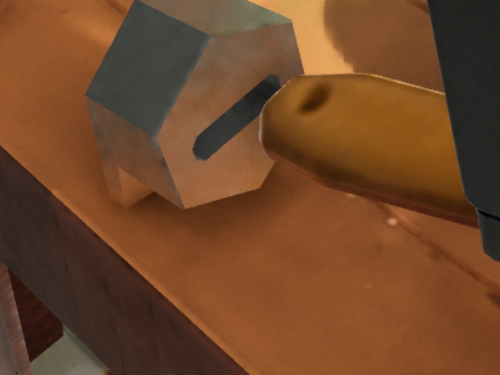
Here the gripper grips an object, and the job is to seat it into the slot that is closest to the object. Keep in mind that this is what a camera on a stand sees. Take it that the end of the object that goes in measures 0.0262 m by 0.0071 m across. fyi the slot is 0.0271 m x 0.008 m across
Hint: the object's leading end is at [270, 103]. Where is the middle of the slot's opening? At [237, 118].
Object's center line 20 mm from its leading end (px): [344, 127]
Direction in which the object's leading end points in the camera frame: [-0.64, -0.41, 0.65]
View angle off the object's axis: 55.4 deg
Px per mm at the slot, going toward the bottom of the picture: 4.5
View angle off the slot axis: 49.5 deg
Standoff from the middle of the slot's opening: 6.6 mm
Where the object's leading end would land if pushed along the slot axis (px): [250, 93]
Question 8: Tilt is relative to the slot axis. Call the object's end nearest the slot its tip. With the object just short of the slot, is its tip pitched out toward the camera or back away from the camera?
Out toward the camera
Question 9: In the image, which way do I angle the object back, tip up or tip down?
Tip up
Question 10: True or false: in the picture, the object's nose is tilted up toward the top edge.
False
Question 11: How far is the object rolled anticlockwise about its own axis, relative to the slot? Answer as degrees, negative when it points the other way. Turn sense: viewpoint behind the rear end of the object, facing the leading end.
9.4
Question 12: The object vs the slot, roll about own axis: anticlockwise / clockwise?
Anticlockwise
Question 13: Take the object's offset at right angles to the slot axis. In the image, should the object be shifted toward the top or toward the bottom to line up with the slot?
Toward the bottom
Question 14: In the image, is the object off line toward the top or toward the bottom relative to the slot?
Toward the top
